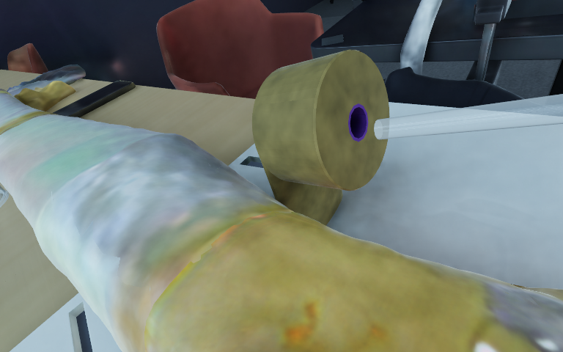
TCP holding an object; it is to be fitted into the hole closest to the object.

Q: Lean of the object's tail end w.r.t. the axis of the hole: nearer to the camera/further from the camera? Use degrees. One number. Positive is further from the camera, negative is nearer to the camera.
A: 2.8
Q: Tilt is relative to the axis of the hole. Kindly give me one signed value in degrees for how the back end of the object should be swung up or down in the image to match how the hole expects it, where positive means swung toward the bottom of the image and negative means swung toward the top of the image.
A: +4.8°
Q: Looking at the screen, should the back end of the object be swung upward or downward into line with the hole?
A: downward
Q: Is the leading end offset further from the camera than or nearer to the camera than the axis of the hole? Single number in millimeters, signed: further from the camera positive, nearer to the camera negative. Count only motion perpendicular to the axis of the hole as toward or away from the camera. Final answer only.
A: 1.0
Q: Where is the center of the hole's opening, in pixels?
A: [358, 122]
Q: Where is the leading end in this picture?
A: [378, 129]
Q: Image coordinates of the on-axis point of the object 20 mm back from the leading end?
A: [455, 120]
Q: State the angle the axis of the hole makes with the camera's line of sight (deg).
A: 59.0
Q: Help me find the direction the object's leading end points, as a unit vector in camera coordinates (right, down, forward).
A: [-0.72, -0.01, 0.69]
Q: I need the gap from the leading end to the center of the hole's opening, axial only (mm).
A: 6.1
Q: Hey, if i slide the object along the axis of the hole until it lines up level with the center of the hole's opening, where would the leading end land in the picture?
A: [360, 130]
